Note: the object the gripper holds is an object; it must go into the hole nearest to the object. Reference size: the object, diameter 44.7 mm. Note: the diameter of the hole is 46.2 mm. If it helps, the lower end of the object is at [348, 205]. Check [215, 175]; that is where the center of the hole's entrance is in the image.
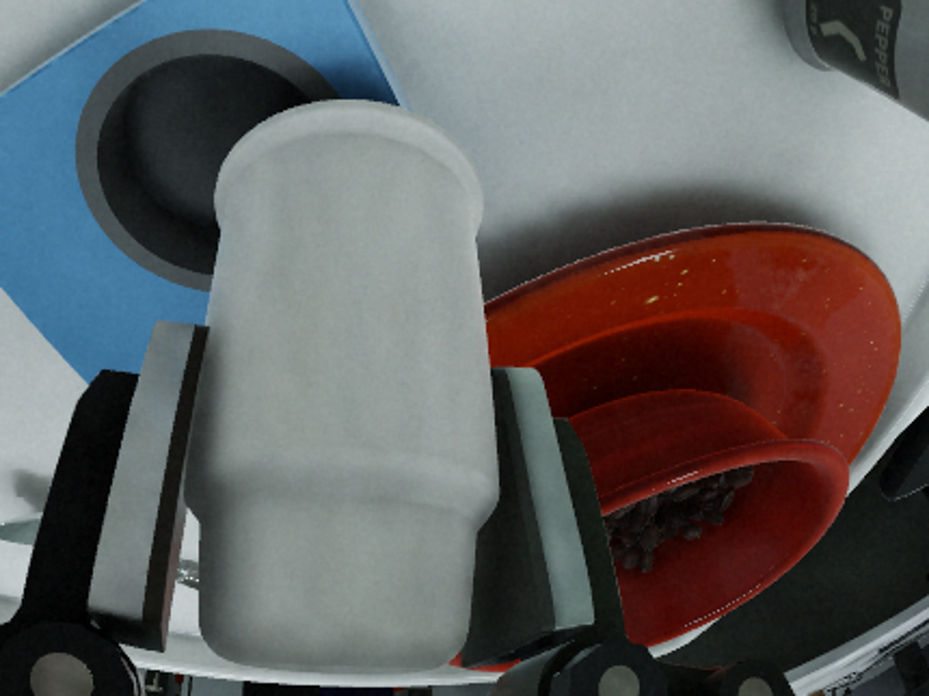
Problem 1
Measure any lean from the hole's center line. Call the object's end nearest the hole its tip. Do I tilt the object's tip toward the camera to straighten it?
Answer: No.
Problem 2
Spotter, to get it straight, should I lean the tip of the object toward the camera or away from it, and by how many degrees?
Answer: Away from the camera, 15°
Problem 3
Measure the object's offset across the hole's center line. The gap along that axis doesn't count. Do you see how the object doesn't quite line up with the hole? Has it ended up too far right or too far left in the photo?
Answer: It's ended up too far right.
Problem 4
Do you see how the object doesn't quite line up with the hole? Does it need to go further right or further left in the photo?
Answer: It needs to go further left.
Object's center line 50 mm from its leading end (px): [339, 498]
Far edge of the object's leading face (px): [326, 285]
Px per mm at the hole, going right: 5.3
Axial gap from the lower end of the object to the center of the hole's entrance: 10.4 mm
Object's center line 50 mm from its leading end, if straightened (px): [357, 447]
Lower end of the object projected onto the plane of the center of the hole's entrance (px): [347, 177]
